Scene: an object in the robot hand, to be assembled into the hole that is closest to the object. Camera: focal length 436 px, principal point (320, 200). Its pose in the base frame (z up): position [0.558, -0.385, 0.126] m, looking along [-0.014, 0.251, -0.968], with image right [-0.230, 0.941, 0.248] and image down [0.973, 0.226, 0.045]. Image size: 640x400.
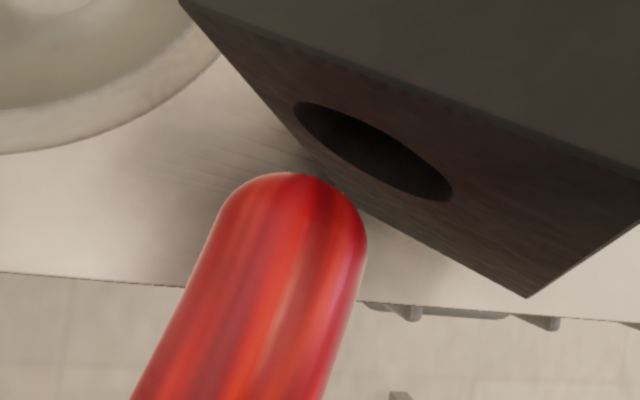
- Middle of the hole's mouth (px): (370, 154)
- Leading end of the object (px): (325, 185)
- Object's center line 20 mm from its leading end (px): (268, 288)
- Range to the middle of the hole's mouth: 6.8 cm
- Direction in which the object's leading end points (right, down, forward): [0.47, -0.84, 0.26]
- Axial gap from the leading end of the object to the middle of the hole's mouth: 6 mm
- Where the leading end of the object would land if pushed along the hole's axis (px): (344, 155)
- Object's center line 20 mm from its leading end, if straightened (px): (264, 285)

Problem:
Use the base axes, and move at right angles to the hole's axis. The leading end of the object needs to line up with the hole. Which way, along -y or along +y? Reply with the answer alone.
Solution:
+y

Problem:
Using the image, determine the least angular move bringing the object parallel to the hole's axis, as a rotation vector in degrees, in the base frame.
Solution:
[3, 10, 0]

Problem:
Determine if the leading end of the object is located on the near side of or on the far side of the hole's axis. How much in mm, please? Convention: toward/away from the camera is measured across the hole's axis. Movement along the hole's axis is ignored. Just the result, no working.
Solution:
10 mm to the far side

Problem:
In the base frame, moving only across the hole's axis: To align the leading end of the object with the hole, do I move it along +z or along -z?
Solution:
+z

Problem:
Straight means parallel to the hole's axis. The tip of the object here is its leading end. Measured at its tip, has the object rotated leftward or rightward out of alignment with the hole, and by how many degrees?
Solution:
Leftward, 3°

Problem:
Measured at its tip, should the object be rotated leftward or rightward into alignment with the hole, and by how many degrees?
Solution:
Rightward, 3°

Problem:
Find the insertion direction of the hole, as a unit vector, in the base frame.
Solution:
[-0.95, 0.32, 0.00]

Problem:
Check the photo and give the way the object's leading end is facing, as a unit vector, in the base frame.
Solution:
[-0.93, 0.31, -0.17]

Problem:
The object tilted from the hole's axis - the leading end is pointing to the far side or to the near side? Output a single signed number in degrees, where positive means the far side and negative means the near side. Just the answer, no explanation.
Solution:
10

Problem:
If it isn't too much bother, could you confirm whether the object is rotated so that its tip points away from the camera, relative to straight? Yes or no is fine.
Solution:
Yes
